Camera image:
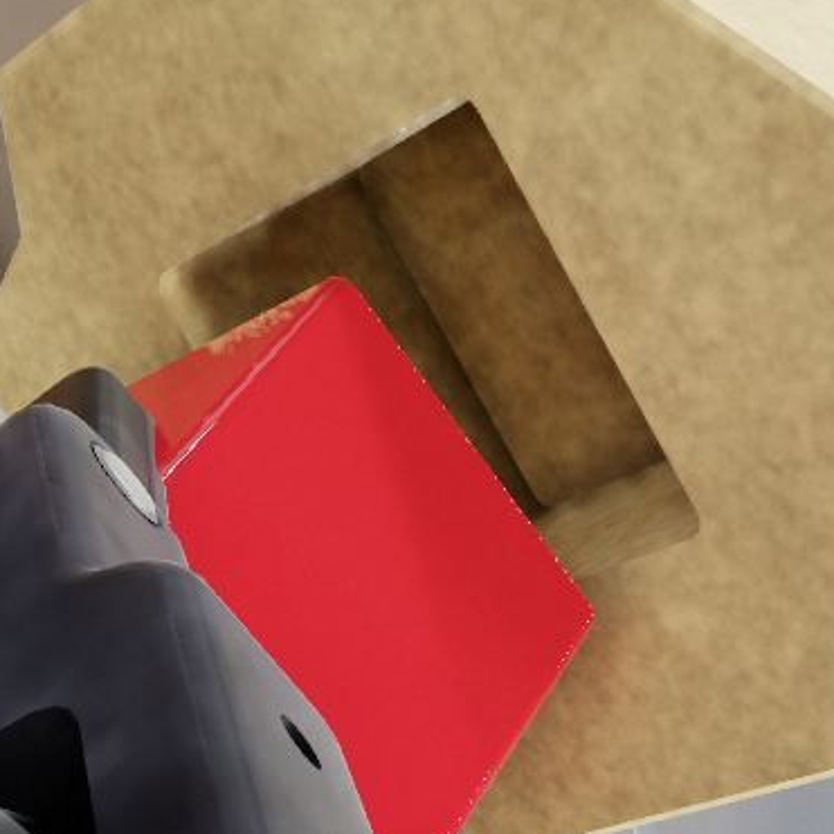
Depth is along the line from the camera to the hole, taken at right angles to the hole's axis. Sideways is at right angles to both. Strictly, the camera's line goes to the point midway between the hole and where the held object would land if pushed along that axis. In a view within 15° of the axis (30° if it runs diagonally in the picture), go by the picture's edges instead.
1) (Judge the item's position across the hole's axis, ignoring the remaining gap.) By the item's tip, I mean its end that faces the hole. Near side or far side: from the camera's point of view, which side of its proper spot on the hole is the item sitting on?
Far side
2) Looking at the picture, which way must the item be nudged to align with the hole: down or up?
Up
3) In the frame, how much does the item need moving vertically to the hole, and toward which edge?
3.2 mm, toward the top edge
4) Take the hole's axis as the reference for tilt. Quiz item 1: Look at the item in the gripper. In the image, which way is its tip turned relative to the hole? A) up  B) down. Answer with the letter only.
A
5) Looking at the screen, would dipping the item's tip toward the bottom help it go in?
Yes
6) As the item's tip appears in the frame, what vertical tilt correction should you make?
Tip tilted down
